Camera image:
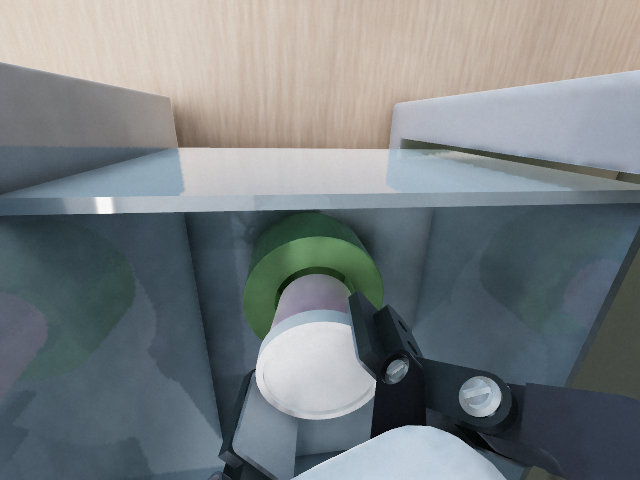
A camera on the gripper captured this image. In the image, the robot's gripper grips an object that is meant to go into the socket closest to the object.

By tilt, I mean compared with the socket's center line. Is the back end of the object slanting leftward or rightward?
It slants leftward.
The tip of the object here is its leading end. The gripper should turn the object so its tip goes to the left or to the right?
So the tip goes to the left.
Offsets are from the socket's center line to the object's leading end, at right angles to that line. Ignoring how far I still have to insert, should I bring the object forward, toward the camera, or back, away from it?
I should bring it back.
